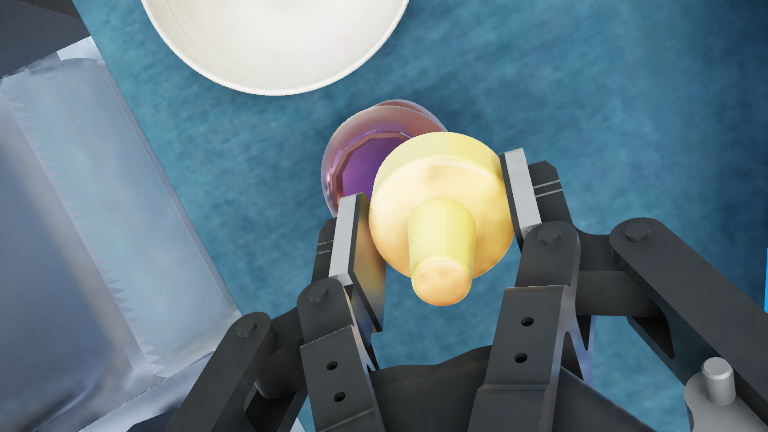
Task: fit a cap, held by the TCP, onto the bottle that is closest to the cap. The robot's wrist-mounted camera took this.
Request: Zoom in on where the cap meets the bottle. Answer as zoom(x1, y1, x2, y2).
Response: zoom(200, 0, 620, 420)
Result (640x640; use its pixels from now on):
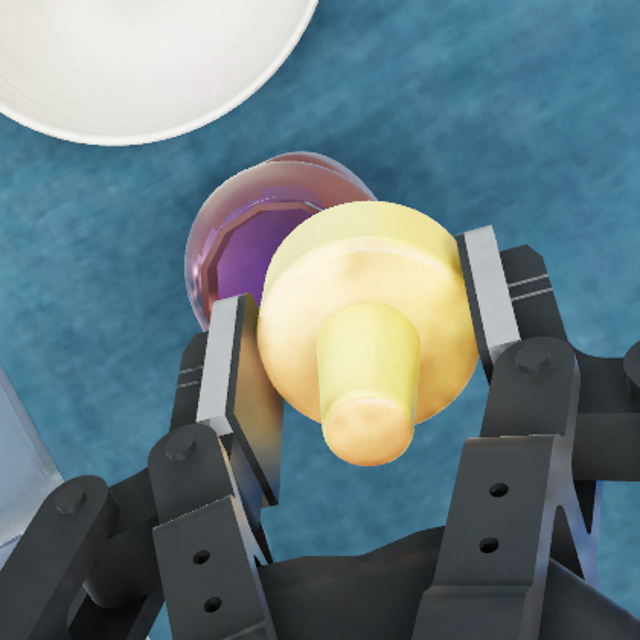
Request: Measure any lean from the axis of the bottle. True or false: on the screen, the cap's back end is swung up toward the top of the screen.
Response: False
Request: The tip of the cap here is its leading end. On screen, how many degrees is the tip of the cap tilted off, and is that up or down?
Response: 23°, up
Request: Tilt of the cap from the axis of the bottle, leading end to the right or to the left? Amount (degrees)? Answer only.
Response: 0°
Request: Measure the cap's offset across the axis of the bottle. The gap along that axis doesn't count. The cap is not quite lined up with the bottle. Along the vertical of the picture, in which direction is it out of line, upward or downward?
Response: Downward
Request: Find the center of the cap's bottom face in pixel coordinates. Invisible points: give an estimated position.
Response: [369, 294]
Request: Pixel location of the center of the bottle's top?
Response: [284, 286]
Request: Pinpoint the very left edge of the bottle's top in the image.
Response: [199, 286]
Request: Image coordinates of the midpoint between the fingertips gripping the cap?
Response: [366, 319]
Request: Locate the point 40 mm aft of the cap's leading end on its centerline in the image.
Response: [368, 406]
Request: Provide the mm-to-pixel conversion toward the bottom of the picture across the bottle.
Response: 4.9
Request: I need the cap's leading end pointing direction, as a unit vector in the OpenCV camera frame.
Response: [0.07, -0.49, 0.87]
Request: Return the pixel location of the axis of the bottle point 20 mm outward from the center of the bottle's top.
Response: [276, 295]
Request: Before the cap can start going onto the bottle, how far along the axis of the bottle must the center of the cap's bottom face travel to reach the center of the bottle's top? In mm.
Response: Can't tell exactly when looking along the axis: roughly 0 to 16 mm. A side view would help.
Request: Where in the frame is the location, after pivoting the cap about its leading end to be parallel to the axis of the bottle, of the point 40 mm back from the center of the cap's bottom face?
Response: [367, 315]
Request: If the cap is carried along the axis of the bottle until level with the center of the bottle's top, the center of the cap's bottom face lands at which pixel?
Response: [369, 290]
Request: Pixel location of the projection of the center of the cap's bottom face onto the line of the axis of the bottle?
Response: [280, 290]
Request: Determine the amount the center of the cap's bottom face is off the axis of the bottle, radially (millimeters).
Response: 17.4 mm
